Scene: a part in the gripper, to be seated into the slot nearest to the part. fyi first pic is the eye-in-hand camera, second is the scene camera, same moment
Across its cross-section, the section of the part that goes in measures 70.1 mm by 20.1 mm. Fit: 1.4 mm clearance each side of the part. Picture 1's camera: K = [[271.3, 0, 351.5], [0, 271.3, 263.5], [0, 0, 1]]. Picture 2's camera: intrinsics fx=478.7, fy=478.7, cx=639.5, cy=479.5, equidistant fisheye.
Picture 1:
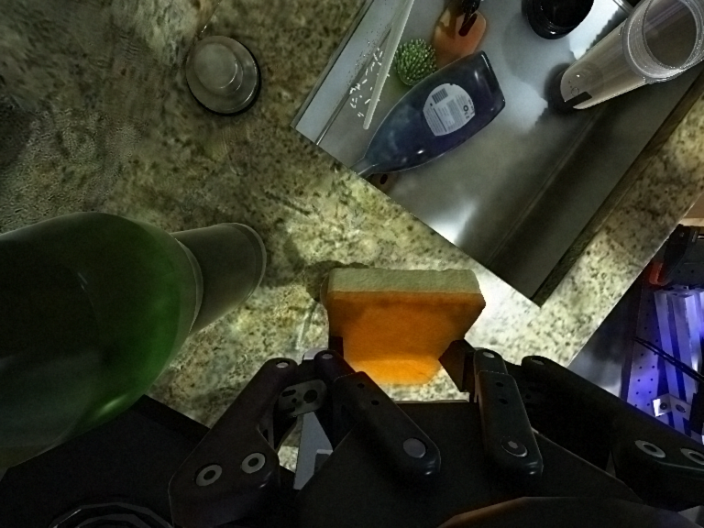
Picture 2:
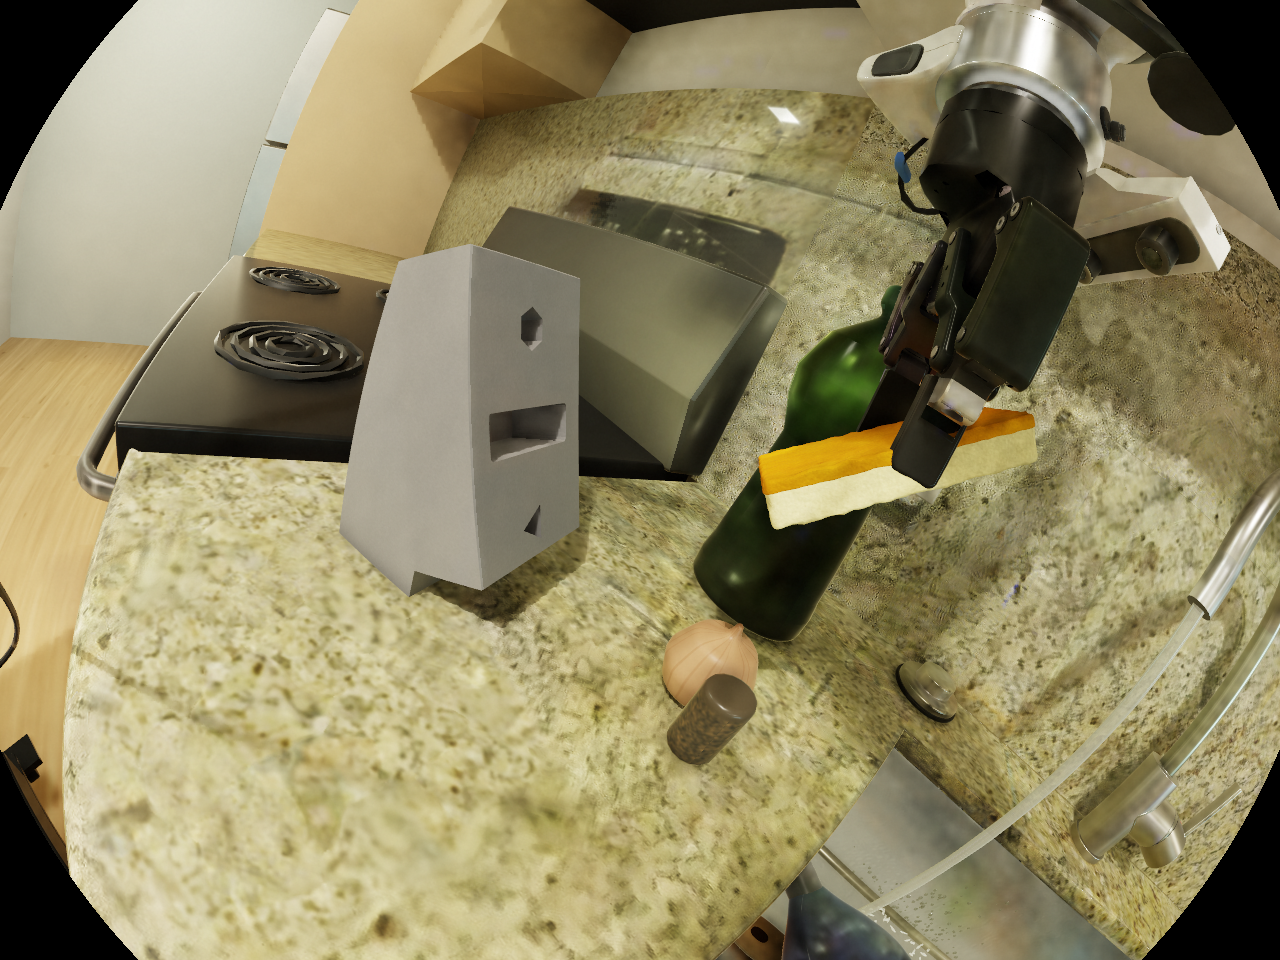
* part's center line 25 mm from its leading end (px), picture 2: [818, 474]
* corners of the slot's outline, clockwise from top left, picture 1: [316, 449], [389, 453], [392, 480], [313, 477]
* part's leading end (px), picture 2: [762, 487]
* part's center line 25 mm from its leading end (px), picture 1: [384, 359]
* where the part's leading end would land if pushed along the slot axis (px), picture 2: [527, 463]
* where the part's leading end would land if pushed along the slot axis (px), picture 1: [358, 445]
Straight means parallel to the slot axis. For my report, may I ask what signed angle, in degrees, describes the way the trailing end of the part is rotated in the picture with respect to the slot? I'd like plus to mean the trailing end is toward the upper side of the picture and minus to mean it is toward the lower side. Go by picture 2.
+19°
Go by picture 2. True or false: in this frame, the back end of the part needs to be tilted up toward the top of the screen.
False
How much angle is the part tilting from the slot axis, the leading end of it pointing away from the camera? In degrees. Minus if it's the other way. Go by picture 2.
-4
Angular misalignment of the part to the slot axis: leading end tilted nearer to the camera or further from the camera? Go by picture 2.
nearer
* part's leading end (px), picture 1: [381, 371]
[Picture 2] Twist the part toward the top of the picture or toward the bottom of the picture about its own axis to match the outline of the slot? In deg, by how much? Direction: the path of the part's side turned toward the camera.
down, 1°
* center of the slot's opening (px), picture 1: [353, 464]
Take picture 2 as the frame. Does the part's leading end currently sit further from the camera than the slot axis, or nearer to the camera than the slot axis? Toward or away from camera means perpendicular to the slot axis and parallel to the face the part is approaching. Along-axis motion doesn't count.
nearer
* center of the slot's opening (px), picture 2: [532, 429]
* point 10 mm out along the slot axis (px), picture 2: [548, 430]
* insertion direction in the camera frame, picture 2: [-0.94, -0.10, 0.33]
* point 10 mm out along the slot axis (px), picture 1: [354, 459]
